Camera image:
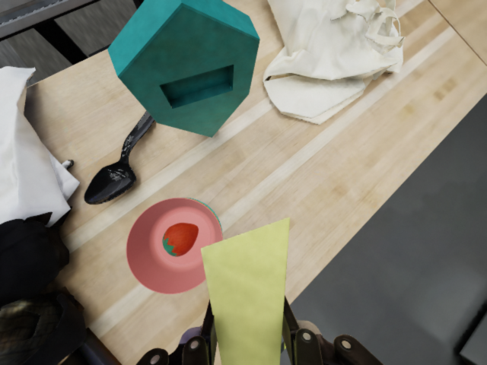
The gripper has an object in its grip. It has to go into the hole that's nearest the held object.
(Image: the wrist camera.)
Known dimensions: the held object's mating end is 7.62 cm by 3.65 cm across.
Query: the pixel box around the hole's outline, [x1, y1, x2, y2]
[159, 64, 233, 108]

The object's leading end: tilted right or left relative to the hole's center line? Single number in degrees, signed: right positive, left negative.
4

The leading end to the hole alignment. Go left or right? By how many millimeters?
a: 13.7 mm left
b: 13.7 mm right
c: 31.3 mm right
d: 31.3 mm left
b

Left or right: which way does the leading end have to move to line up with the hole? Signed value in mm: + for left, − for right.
-13.7

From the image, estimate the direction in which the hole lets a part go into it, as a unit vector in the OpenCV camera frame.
[-0.39, -0.92, 0.09]

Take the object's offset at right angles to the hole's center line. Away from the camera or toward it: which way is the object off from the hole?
toward

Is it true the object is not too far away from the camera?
Yes

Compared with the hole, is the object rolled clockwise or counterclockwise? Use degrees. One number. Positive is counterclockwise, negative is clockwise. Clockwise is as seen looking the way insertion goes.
2

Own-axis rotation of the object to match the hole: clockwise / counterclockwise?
clockwise

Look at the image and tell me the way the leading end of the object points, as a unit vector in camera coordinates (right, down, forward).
[-0.32, -0.89, 0.32]

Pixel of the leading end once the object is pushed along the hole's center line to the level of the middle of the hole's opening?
(183, 80)

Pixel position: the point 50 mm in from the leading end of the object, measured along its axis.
(266, 294)

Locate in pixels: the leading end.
(246, 232)

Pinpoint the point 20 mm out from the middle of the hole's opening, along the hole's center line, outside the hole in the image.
(207, 104)

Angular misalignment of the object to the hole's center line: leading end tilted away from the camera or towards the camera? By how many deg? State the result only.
away, 14 degrees

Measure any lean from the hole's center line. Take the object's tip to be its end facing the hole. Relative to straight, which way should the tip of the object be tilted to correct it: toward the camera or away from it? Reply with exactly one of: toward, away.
toward
